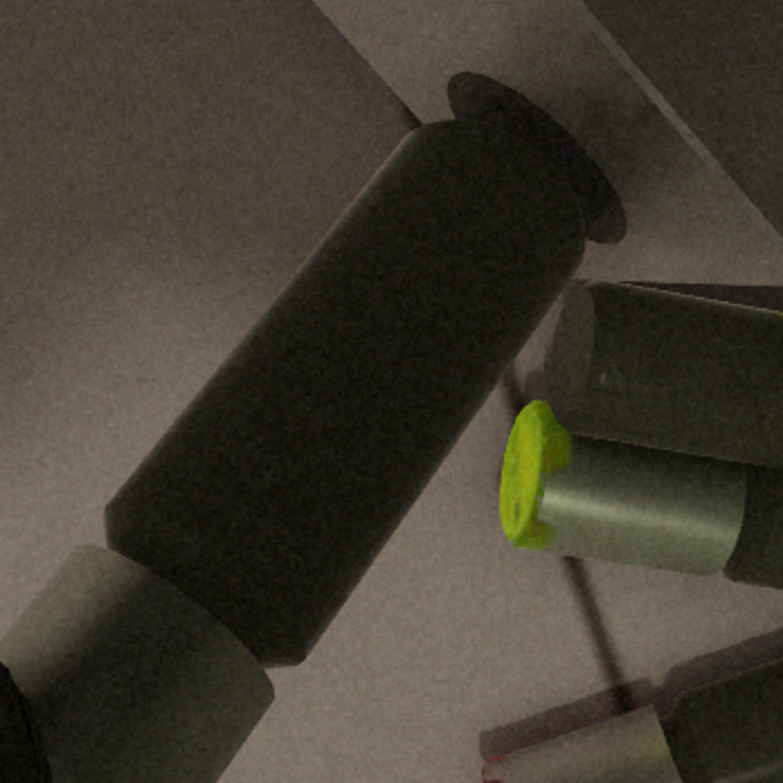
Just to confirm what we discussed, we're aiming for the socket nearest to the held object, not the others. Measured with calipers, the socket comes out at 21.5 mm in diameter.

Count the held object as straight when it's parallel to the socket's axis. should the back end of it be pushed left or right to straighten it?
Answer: left

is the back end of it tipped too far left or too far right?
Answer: right

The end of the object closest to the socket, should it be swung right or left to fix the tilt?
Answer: It should be swung right.

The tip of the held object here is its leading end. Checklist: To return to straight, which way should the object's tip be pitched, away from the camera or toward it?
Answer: The tip should be pitched 16° toward the camera.

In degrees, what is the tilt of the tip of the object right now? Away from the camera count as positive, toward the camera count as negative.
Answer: +16°

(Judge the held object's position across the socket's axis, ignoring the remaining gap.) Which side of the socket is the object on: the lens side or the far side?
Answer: the far side
